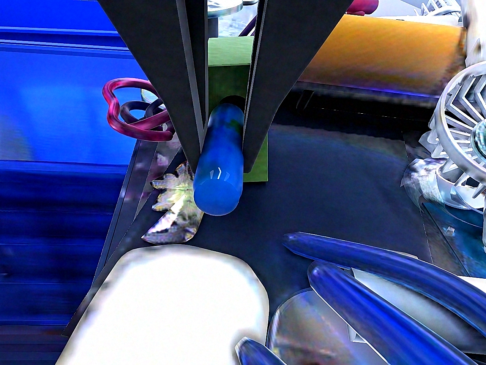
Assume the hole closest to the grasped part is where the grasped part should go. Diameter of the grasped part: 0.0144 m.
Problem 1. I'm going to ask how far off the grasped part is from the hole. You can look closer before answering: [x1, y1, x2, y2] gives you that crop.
[150, 40, 310, 200]
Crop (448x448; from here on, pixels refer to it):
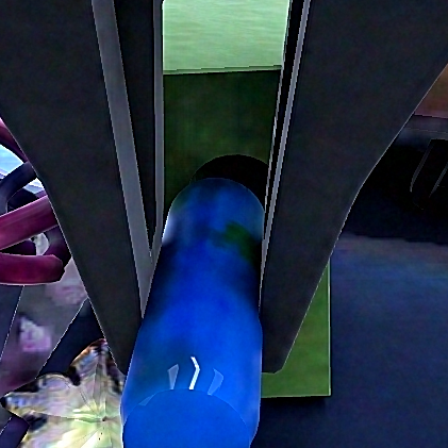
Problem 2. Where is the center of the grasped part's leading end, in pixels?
[217, 219]
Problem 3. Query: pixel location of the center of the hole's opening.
[236, 203]
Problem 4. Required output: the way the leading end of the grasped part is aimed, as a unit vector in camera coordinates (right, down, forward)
[0.02, -0.54, 0.84]
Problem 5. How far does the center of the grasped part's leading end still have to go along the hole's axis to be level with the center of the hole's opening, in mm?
1.7 mm
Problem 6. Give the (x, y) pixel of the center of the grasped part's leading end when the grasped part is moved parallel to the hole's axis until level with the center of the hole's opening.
[218, 214]
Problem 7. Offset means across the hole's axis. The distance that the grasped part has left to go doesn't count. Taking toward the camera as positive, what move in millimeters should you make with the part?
2.0 mm
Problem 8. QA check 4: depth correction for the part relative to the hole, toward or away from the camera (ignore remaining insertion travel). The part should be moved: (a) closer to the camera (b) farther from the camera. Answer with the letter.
a
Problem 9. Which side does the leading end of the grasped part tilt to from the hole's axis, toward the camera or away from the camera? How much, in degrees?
Away, 4°
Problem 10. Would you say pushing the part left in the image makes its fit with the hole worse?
Yes
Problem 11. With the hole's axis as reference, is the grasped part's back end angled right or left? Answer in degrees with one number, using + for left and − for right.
1
